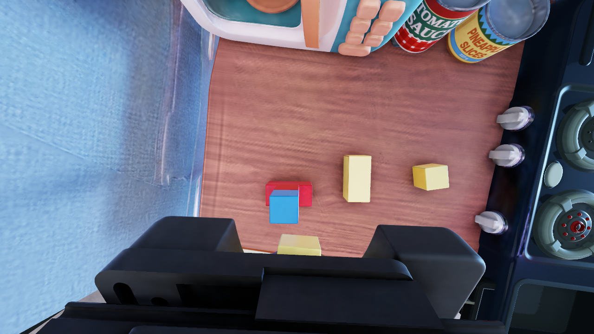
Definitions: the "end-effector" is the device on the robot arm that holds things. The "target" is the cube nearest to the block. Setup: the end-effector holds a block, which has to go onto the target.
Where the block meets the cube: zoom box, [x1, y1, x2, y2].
[240, 170, 360, 290]
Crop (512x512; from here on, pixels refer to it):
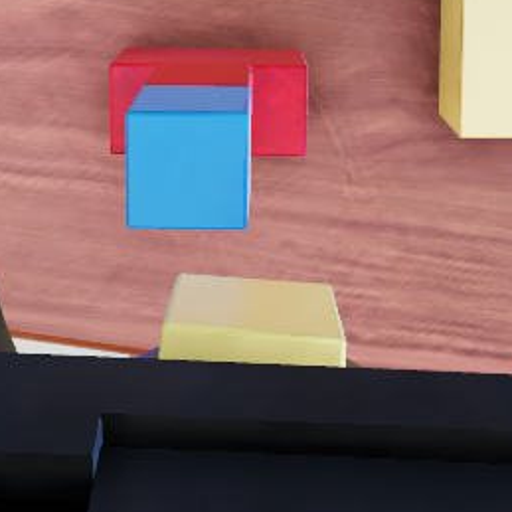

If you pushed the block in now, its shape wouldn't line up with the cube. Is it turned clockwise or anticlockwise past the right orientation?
It's turned clockwise past it.

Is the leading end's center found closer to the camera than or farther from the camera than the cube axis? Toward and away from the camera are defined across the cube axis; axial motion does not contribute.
farther

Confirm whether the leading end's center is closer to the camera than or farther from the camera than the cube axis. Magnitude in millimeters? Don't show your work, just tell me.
22.6 mm farther

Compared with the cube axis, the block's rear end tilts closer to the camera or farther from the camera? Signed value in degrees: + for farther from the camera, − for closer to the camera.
-9

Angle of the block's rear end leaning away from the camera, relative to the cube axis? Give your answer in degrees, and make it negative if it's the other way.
-9

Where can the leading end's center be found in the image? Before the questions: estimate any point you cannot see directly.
(248, 352)

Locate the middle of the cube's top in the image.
(186, 171)

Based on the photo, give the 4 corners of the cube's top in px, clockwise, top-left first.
(124, 110), (249, 112), (247, 232), (124, 230)

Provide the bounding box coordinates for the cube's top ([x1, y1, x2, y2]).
[124, 110, 249, 232]

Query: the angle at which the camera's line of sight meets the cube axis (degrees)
19

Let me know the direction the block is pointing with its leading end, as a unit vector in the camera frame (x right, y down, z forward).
[0.01, 0.06, 1.00]

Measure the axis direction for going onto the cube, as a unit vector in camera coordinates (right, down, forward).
[0.01, -0.10, 1.00]

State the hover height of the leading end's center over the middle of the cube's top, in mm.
35.9

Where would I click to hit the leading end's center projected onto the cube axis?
(171, 231)

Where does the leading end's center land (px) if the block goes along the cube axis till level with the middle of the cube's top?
(249, 271)
